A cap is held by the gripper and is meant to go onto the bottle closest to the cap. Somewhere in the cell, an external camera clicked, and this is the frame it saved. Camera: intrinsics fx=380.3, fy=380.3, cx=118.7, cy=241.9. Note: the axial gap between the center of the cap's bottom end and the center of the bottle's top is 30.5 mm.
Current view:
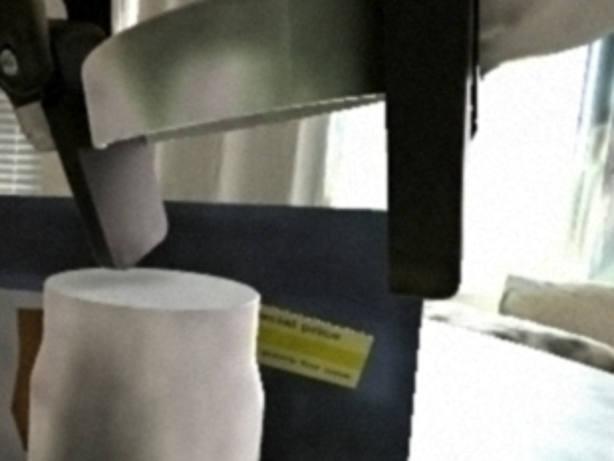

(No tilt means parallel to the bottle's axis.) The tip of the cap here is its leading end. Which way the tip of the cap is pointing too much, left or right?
It points too much to the right.
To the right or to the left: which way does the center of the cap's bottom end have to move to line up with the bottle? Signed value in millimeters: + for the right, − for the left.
-13.9
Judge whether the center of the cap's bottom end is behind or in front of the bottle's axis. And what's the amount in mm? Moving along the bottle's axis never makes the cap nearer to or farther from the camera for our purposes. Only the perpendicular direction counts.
8.9 mm in front
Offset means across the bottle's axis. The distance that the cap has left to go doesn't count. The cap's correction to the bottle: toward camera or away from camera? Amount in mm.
Away from camera, 8.9 mm.
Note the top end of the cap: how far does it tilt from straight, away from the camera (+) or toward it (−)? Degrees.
-9°
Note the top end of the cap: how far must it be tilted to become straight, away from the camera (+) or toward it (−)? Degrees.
9°
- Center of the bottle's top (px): (149, 283)
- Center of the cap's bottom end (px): (233, 126)
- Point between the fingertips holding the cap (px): (248, 266)
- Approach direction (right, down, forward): [-0.05, 1.00, 0.08]
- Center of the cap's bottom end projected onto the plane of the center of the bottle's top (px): (221, 297)
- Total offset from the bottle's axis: 16.5 mm
